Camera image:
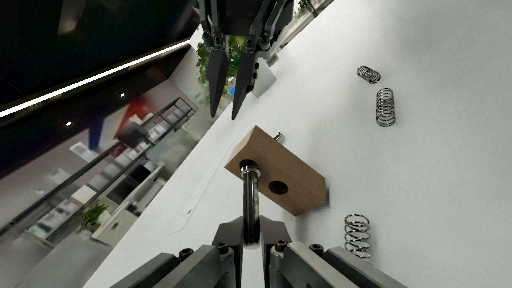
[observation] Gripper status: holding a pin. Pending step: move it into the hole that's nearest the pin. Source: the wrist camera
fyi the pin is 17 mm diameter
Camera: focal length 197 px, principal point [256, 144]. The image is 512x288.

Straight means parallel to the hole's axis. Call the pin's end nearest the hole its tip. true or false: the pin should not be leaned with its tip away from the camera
false

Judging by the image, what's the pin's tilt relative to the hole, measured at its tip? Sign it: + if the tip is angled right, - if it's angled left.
-18°

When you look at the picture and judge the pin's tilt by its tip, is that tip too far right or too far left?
The tip is too far left.

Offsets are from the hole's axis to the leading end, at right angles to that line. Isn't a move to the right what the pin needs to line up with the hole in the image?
No
